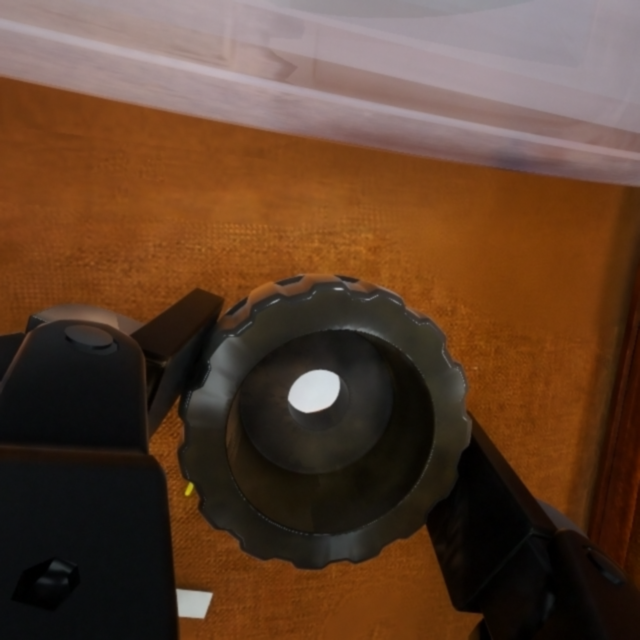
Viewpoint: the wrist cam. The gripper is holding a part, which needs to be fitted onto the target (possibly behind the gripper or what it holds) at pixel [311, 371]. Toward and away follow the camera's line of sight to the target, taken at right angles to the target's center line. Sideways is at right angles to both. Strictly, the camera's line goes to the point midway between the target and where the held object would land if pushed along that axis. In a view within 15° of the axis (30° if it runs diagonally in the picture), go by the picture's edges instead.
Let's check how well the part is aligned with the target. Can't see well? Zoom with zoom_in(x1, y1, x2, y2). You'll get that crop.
zoom_in(160, 190, 470, 500)
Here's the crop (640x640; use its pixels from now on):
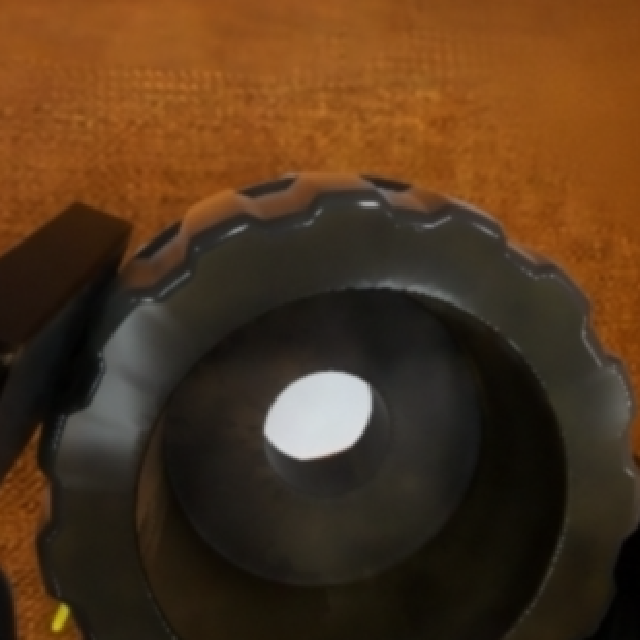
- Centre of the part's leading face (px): (314, 403)
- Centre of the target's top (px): (313, 375)
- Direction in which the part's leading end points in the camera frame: [-0.16, -0.12, 0.98]
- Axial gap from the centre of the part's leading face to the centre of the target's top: 3.3 mm
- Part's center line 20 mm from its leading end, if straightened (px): (341, 463)
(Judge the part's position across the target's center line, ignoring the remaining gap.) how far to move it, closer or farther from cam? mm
closer, 2.5 mm
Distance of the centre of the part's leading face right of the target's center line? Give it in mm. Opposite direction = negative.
-1.5
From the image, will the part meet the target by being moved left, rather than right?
No
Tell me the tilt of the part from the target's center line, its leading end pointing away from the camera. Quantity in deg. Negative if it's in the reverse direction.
1.3
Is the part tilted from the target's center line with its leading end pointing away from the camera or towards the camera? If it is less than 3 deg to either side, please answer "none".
none
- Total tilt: 1.3 deg
